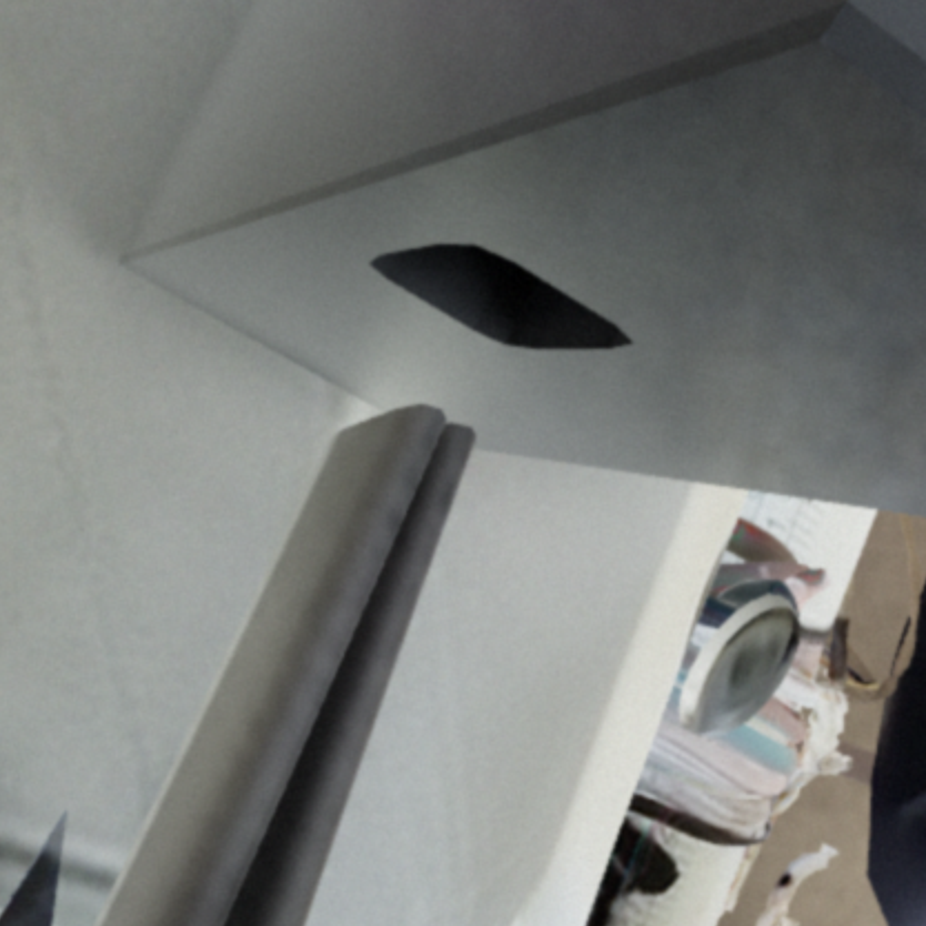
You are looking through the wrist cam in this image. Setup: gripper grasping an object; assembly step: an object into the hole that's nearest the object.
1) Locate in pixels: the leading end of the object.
[399, 436]
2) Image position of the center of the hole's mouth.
[491, 300]
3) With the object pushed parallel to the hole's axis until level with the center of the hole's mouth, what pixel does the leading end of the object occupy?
[496, 241]
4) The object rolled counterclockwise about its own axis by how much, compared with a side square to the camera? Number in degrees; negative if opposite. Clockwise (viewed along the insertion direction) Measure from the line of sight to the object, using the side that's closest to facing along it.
-21.4
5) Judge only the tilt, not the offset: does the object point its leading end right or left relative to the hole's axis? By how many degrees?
left, 3.7 degrees
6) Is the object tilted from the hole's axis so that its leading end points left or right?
left
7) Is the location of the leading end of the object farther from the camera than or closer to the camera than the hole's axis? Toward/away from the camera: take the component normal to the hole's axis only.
closer
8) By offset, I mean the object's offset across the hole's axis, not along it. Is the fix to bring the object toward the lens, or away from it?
Away from the lens, 8 mm.
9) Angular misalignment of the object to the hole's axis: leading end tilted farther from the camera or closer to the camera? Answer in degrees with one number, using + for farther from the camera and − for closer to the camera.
13.0
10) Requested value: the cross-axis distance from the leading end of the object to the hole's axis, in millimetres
8 mm
